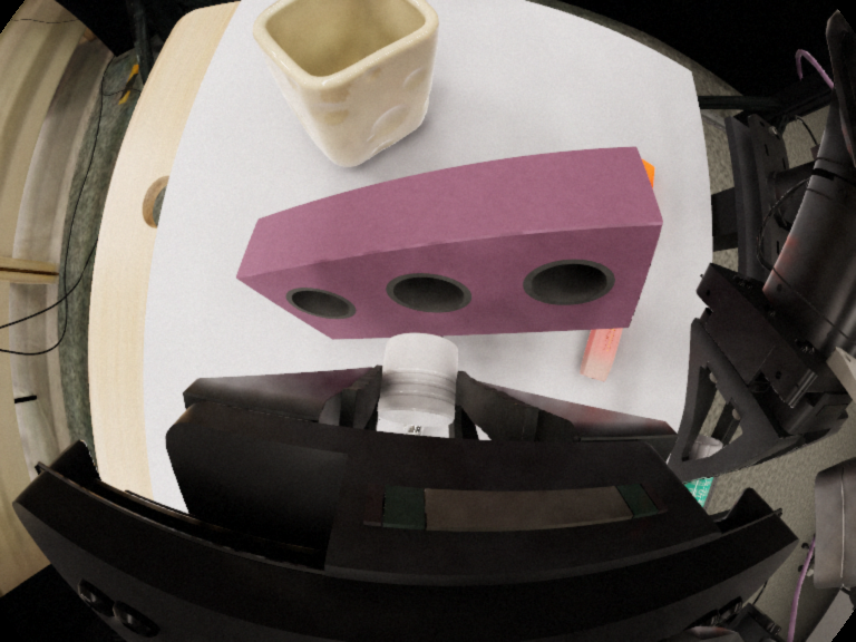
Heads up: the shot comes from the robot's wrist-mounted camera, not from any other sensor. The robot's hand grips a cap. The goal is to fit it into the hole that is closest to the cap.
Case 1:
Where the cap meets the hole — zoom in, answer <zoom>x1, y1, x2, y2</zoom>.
<zoom>300, 200, 540, 440</zoom>
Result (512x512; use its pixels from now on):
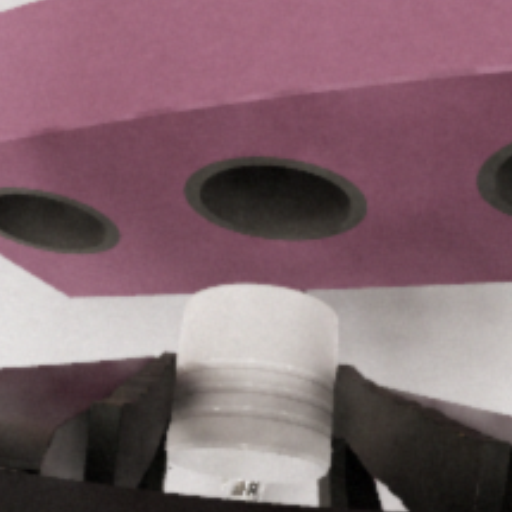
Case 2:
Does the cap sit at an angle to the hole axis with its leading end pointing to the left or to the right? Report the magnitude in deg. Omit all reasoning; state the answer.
Left, 1°
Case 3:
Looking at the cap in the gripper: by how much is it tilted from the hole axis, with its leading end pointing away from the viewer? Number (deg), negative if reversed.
5
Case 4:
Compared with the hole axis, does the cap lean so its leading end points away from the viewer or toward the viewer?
Away
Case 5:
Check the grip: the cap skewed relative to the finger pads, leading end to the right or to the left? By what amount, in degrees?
Right, 1°
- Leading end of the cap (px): [261, 316]
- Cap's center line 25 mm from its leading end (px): [246, 466]
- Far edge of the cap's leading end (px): [258, 343]
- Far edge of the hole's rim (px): [271, 233]
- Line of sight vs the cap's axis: 67°
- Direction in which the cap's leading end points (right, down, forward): [0.08, -0.88, 0.46]
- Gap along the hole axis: 20 mm
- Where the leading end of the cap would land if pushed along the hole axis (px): [274, 204]
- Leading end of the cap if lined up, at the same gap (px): [262, 315]
